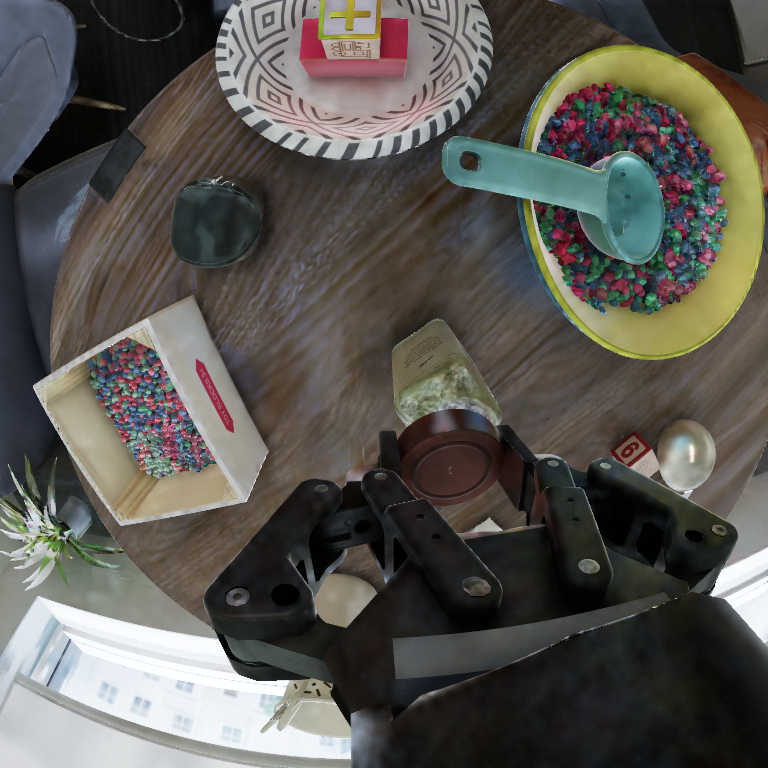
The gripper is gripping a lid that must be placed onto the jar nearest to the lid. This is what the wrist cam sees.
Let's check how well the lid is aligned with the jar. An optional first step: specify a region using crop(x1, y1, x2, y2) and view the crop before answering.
crop(300, 350, 510, 560)
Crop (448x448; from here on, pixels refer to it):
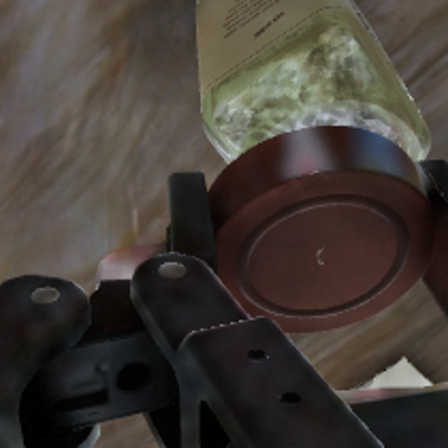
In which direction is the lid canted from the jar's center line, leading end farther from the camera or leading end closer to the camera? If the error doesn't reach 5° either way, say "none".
Closer
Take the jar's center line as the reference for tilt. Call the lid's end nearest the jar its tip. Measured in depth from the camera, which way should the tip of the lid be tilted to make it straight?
Away from the camera
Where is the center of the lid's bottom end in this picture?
(312, 214)
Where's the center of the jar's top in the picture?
(336, 183)
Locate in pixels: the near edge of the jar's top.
(314, 104)
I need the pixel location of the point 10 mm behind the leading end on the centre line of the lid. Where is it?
(321, 251)
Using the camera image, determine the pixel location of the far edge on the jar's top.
(355, 253)
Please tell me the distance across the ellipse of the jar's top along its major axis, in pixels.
182 px
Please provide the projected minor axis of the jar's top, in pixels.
152 px
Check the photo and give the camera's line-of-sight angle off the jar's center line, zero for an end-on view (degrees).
33°
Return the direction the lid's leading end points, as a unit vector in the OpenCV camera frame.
[-0.05, -0.57, 0.82]
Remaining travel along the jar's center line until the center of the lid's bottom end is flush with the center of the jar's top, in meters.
0.011 m
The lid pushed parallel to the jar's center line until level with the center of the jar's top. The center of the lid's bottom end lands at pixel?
(304, 185)
